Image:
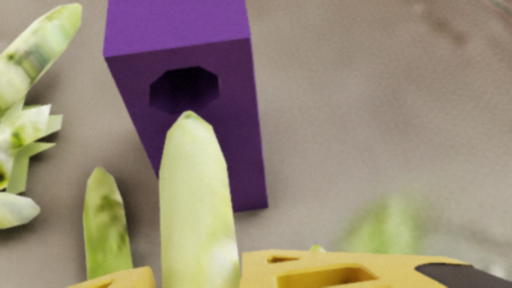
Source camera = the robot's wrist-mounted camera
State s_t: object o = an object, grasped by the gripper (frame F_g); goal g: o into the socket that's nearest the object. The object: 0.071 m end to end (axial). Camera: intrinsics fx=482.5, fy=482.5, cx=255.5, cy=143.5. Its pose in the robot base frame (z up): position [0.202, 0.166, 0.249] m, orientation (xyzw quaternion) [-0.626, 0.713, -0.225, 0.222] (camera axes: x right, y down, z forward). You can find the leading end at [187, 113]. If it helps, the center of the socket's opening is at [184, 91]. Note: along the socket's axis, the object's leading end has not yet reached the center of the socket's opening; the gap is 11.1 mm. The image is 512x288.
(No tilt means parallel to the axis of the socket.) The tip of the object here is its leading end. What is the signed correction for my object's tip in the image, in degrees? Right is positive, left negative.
2°
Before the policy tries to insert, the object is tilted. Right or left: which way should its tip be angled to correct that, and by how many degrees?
Right, 2 degrees
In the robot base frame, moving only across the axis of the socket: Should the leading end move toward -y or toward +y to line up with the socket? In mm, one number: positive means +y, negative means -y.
+1.2
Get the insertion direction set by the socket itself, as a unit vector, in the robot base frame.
[1.00, 0.00, 0.00]
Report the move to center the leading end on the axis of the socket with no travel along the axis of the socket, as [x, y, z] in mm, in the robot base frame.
[0.0, 1.2, -5.2]
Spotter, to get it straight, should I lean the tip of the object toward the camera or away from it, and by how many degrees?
Away from the camera, 7°
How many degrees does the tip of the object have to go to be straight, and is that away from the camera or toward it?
7°, away from the camera
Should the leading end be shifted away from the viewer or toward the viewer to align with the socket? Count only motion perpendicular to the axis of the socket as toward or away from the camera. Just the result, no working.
away
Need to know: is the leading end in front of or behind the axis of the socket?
in front
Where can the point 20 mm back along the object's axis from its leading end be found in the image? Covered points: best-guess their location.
[194, 201]
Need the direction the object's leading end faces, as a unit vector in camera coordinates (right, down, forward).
[-0.13, -0.86, 0.50]
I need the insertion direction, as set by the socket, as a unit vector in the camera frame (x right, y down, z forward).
[-0.12, -0.79, 0.60]
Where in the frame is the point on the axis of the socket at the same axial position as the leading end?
[185, 129]
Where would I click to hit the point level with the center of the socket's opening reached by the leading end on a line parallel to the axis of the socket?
[186, 74]
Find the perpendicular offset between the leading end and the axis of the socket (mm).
5.4 mm
